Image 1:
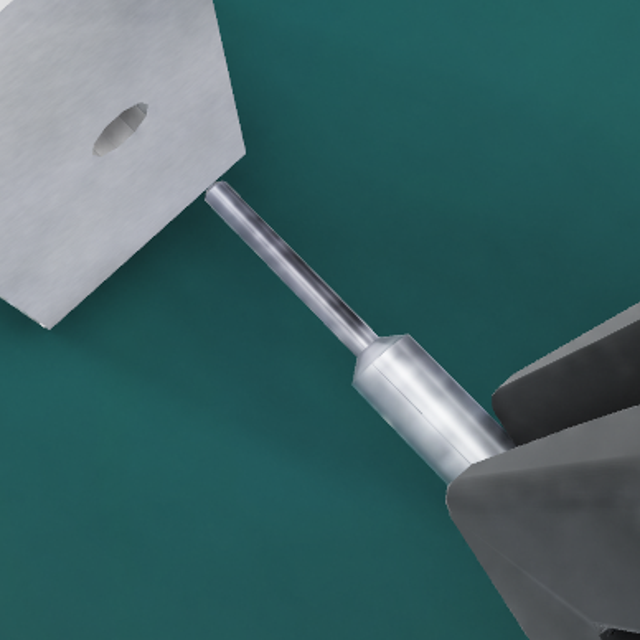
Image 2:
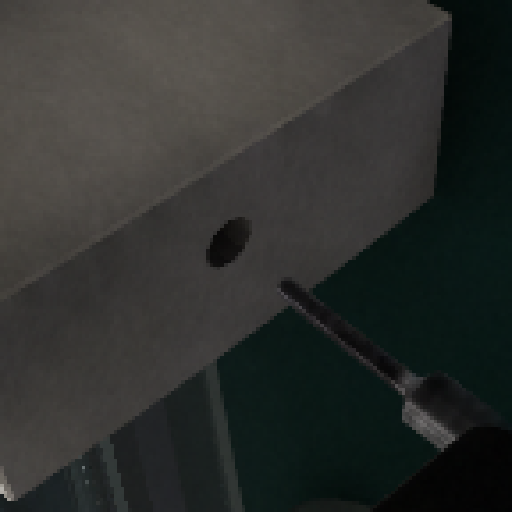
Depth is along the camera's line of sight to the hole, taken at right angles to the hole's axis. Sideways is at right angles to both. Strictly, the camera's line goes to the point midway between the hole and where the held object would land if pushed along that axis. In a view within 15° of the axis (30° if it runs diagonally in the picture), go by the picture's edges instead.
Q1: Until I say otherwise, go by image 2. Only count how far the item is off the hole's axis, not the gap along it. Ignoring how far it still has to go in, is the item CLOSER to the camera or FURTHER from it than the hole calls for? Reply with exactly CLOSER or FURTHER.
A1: CLOSER
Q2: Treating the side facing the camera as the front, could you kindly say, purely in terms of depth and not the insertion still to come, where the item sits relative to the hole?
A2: In front of it
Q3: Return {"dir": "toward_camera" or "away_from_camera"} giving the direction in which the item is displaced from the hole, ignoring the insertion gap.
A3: {"dir": "toward_camera"}
